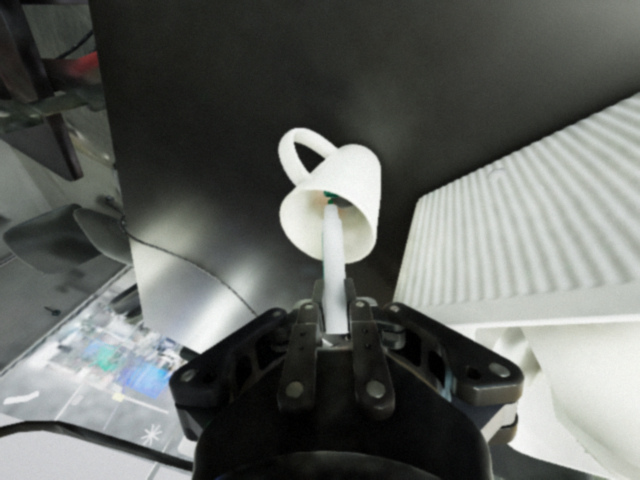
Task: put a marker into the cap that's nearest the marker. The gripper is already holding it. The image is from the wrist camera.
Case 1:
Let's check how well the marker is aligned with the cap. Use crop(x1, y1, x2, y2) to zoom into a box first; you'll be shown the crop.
crop(280, 150, 380, 250)
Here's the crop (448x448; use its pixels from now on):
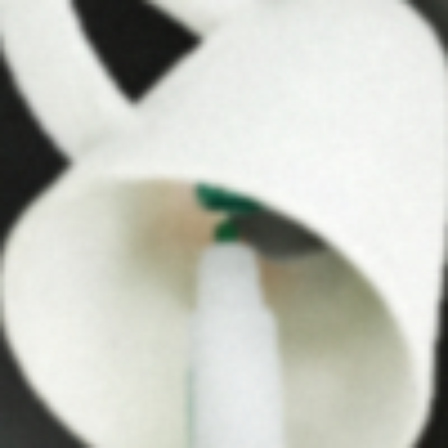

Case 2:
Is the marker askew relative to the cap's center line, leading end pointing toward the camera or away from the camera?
Away

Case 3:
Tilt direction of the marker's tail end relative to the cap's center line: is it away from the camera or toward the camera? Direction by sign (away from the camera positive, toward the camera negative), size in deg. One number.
-15

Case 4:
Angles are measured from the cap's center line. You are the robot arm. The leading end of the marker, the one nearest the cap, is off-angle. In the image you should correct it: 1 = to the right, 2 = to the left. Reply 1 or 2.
1

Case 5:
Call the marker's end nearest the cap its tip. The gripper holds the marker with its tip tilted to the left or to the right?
The tip is tilted to the left.

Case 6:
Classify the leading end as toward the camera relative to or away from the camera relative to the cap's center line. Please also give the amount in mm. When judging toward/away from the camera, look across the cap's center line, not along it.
Hard to tell from this view: somewhere between 11 mm toward and 5 mm away. I'd look again from closer, or from another side.
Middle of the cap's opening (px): [235, 204]
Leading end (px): [225, 222]
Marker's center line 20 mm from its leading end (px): [230, 314]
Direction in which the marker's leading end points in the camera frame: [-0.03, -0.95, 0.31]
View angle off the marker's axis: 62°
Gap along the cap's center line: 5 mm
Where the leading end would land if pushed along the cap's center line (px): [226, 198]
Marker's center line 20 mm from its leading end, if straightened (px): [222, 321]
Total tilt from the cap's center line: 16°
